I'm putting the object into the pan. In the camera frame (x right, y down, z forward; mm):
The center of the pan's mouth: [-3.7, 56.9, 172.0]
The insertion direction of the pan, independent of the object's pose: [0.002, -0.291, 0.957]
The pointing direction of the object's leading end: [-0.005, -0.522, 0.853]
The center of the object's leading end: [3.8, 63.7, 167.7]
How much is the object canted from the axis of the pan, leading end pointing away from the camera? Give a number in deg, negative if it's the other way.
-15
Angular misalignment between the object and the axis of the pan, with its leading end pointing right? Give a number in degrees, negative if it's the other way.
0
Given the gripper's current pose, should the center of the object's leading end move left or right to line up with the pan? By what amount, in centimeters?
0.8 cm left
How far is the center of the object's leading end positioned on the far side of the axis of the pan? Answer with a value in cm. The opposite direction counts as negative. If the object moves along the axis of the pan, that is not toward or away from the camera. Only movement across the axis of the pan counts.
0.5
